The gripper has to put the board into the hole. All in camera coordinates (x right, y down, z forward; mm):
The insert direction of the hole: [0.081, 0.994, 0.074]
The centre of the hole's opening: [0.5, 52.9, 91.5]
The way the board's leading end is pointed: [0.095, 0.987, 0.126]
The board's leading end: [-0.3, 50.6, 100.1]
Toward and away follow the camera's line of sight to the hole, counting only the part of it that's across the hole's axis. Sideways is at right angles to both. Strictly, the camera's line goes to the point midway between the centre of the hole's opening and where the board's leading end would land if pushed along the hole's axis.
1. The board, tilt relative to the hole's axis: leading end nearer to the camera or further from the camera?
further
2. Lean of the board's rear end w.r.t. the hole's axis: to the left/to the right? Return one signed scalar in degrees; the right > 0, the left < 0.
-1
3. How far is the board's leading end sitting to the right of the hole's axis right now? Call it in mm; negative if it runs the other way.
-0.3
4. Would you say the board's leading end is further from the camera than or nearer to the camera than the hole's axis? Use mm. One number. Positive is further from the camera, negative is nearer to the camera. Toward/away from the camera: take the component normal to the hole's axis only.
8.7
